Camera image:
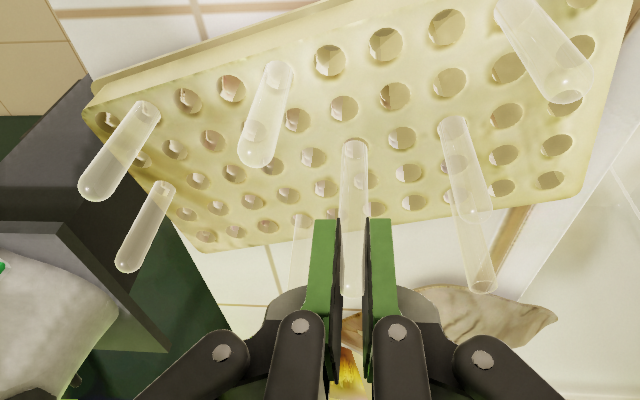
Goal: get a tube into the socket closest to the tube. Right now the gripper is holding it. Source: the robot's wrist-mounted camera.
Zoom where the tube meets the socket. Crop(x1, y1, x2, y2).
crop(280, 110, 410, 240)
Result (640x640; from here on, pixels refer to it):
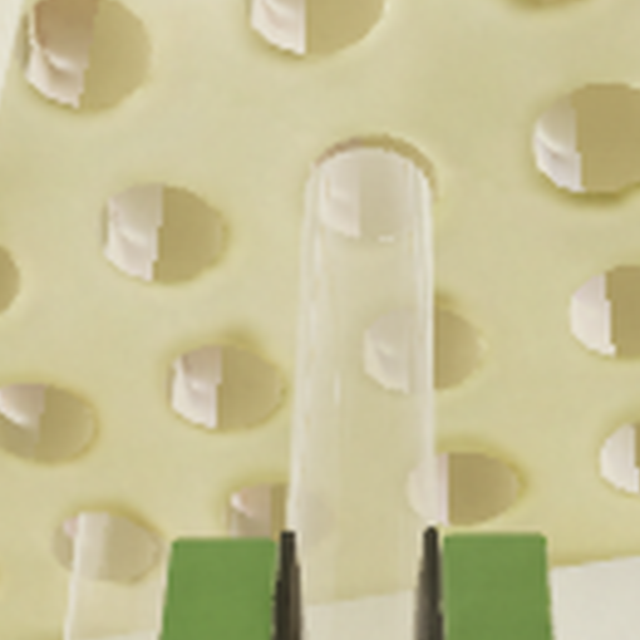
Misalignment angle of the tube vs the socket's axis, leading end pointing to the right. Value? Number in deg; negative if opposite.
0
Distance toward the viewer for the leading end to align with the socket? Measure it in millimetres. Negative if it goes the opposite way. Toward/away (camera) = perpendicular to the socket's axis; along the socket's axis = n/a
-1.9
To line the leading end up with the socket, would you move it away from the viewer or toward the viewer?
away
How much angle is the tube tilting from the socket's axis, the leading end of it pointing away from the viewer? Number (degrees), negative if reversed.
0
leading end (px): [367, 194]
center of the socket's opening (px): [371, 187]
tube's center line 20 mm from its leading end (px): [364, 349]
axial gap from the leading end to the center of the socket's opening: 3.4 mm
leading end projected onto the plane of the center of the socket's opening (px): [367, 171]
